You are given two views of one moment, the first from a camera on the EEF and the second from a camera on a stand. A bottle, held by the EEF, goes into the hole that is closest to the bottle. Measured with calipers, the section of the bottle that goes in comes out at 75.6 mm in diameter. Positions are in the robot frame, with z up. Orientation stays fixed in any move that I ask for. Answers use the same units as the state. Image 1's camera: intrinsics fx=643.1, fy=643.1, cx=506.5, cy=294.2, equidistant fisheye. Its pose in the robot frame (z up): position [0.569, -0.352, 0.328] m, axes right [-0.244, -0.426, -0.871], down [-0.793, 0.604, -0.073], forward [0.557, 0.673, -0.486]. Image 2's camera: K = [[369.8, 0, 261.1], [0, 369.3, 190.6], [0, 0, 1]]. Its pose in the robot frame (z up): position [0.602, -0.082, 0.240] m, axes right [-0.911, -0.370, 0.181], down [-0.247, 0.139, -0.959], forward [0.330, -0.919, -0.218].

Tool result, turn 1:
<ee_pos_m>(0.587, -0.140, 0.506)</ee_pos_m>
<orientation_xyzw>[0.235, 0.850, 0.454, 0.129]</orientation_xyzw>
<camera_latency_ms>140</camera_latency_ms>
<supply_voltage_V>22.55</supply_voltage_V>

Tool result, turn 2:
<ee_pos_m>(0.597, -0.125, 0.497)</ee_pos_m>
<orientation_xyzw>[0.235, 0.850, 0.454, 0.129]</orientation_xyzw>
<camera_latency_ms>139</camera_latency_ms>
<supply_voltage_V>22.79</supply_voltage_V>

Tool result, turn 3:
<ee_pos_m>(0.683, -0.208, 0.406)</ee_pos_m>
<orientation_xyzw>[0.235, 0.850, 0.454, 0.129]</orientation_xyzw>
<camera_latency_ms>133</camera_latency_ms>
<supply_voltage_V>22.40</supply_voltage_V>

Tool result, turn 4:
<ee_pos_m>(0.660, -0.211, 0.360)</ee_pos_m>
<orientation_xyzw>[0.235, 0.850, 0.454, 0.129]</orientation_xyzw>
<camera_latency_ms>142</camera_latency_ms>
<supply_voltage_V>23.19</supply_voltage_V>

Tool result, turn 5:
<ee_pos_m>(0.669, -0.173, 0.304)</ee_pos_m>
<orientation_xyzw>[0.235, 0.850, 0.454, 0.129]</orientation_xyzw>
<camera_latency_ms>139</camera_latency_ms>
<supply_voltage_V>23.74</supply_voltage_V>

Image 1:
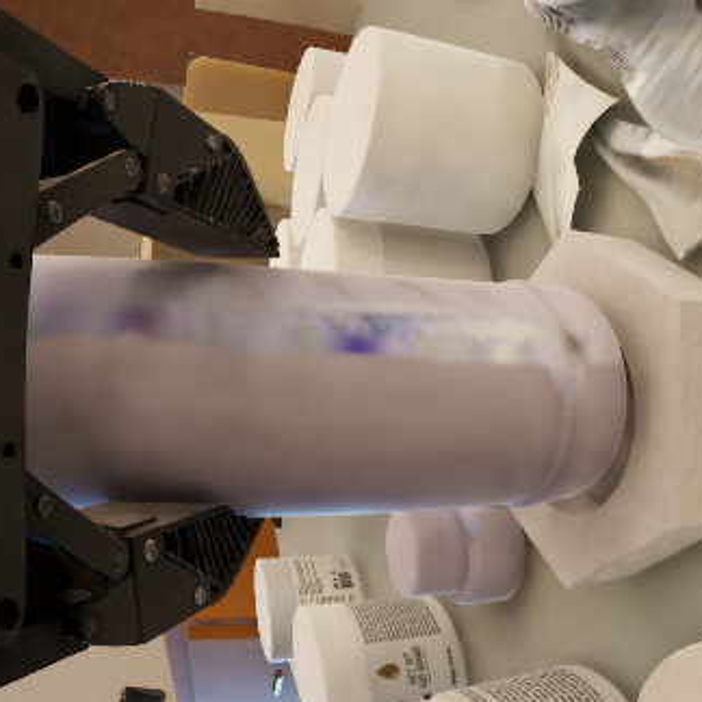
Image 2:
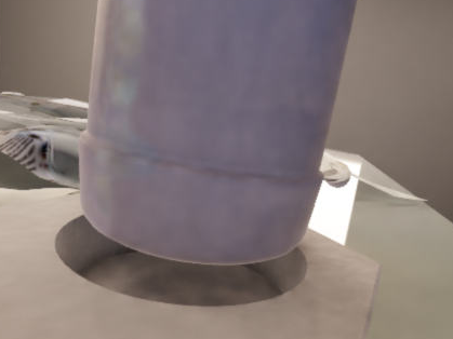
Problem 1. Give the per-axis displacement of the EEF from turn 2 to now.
(0.072, -0.048, -0.193)

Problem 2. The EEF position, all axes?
(0.669, -0.173, 0.304)

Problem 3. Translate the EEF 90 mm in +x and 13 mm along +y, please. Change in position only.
(0.090, 0.013, 0.000)
